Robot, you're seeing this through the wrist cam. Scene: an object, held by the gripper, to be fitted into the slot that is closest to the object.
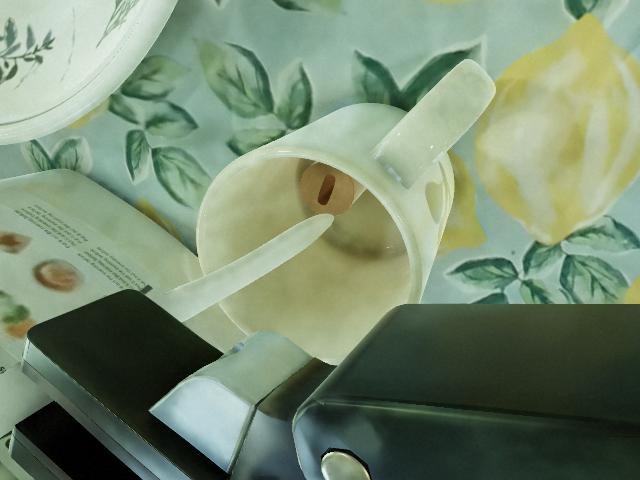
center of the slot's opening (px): x=326, y=190
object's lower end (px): x=331, y=218
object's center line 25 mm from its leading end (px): x=304, y=234
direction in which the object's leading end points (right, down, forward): [0.39, -0.26, 0.88]
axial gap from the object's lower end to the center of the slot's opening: 8.7 mm
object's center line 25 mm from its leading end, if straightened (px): x=308, y=244
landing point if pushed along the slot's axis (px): x=338, y=211
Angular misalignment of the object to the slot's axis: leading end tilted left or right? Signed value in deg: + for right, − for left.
3.0
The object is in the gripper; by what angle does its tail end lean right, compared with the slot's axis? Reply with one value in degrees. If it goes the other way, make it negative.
-3.0
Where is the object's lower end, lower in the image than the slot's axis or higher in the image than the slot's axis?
lower
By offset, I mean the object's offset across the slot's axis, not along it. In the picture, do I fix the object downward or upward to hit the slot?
Fix it upward in the picture.
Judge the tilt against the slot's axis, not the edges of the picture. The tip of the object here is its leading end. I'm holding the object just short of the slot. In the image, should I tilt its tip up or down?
Up
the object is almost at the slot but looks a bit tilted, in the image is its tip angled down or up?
its tip is angled down.
